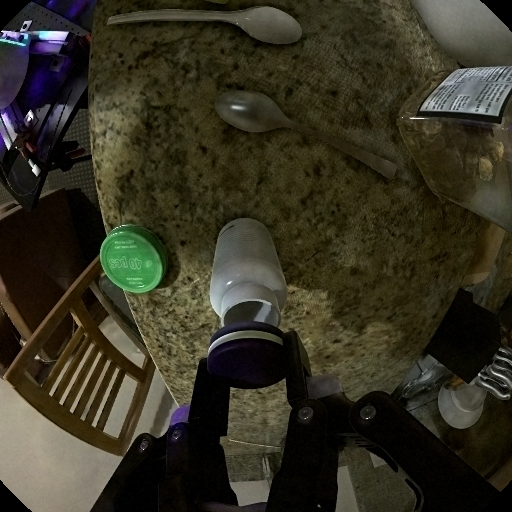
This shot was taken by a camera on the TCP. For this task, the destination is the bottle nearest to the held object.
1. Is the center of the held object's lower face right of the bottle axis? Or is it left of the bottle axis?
left

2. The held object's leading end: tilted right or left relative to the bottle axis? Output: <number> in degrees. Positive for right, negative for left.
2

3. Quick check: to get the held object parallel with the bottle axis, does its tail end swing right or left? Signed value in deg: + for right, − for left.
2

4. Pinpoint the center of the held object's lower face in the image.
(249, 347)

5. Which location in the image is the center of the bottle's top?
(251, 321)

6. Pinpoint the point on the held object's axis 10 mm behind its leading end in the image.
(249, 363)

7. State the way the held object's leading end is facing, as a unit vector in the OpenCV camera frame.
[-0.04, -0.49, 0.87]

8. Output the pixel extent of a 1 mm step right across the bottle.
1.8

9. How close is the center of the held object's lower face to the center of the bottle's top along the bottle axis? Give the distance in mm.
19.2 mm

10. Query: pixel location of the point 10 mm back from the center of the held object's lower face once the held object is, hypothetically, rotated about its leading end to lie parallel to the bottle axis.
(250, 363)

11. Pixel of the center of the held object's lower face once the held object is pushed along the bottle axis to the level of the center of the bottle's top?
(247, 321)
